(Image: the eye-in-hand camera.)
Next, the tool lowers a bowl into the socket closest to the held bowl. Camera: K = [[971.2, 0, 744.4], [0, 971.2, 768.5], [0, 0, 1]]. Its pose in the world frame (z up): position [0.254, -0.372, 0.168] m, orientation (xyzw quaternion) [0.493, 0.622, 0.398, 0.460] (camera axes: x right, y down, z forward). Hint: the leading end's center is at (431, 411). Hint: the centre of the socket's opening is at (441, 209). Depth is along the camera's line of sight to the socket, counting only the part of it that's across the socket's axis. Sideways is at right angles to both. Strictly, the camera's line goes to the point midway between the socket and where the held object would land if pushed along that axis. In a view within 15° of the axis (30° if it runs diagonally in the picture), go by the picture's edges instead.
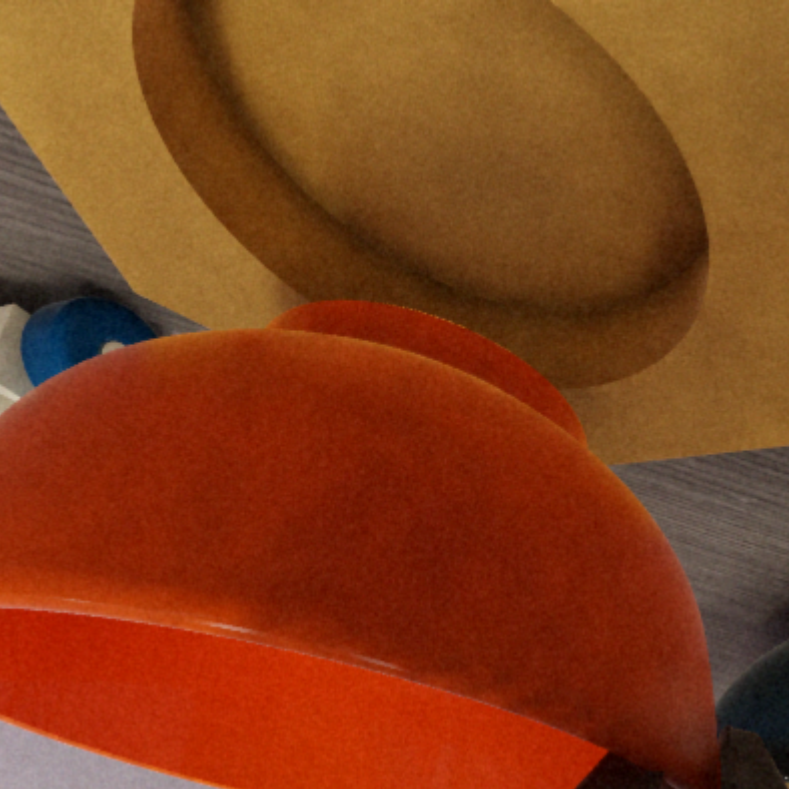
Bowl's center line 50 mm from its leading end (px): (356, 702)
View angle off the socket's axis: 51 degrees
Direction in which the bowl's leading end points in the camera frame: [0.14, -0.96, 0.25]
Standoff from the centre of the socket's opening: 21 mm
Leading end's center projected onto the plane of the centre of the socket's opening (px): (464, 302)
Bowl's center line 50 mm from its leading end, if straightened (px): (341, 698)
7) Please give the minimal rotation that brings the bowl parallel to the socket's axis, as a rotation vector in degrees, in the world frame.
[2, 0, 0]
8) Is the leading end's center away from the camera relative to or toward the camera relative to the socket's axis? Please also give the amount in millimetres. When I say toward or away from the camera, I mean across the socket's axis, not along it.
Away, 18 mm
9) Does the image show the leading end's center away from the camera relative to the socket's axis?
Yes
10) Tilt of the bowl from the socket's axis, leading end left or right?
Left
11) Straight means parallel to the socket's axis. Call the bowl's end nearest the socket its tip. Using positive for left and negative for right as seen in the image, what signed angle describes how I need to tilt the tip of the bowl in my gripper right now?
-2°
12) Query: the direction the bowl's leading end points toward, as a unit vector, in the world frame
[-0.01, -0.04, -1.00]
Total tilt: 2 degrees
